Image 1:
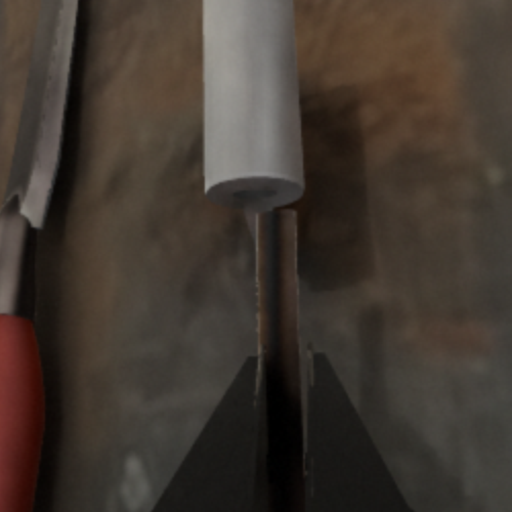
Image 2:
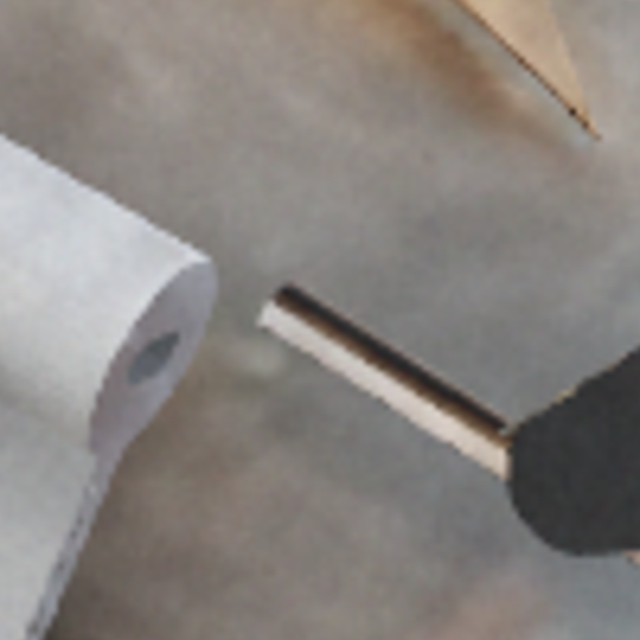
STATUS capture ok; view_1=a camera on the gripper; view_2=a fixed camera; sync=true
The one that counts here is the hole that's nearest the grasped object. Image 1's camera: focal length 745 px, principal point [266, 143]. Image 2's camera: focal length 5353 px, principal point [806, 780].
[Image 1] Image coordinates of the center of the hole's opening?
[254, 194]
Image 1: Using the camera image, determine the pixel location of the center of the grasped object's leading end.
[275, 211]
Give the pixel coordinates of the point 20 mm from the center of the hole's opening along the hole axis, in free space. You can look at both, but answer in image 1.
[260, 357]
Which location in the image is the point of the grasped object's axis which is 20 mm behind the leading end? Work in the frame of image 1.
[282, 392]
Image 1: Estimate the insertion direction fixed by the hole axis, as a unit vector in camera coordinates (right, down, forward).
[-0.04, -0.92, 0.39]
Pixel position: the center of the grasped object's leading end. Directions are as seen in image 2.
[274, 300]
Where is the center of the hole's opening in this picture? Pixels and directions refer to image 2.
[152, 359]
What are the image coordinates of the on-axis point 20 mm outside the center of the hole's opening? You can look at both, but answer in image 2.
[459, 540]
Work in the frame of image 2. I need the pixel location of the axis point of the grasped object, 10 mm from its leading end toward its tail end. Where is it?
[426, 395]
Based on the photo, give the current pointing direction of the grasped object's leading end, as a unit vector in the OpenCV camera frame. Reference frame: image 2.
[-0.84, -0.53, 0.15]
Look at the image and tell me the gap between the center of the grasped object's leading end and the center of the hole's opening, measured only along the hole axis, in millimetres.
4.3
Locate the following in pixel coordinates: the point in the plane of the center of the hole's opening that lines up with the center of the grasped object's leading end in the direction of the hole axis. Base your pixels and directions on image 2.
[209, 262]
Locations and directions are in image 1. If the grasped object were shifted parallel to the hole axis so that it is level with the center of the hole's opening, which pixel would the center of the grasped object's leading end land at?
[274, 177]
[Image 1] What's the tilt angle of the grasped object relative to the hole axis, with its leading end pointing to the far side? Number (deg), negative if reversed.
-1.7
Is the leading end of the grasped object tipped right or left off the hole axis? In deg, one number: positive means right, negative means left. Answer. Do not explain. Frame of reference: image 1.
0.3
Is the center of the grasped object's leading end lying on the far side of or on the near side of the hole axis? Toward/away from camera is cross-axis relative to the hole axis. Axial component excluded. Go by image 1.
Near side
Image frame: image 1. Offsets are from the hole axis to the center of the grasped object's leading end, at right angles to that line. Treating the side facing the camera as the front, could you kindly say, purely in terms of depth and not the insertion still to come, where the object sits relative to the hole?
In front of it
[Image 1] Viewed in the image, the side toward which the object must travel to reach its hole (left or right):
Left
